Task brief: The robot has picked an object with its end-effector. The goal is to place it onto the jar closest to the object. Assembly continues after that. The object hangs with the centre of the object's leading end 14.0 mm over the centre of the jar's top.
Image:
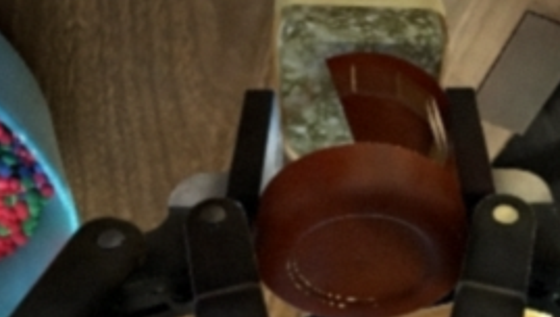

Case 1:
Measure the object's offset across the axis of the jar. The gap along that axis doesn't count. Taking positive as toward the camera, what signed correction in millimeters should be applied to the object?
+4.4 mm
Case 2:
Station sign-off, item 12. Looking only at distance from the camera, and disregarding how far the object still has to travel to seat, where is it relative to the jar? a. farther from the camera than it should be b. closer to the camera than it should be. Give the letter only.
a
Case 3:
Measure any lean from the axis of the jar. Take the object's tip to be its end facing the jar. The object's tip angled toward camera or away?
toward
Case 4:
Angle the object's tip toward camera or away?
away
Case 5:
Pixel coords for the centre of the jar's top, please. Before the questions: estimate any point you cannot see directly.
(361, 160)
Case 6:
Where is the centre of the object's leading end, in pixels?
(361, 219)
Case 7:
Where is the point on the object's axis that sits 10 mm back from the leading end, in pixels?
(361, 255)
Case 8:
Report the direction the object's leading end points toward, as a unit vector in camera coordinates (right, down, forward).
[-0.01, -0.74, 0.67]
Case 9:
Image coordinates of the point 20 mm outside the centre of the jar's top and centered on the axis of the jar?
(363, 224)
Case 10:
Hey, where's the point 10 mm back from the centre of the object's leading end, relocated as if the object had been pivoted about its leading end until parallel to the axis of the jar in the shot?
(362, 253)
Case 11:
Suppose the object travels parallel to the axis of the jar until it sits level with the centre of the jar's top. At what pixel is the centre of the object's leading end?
(360, 175)
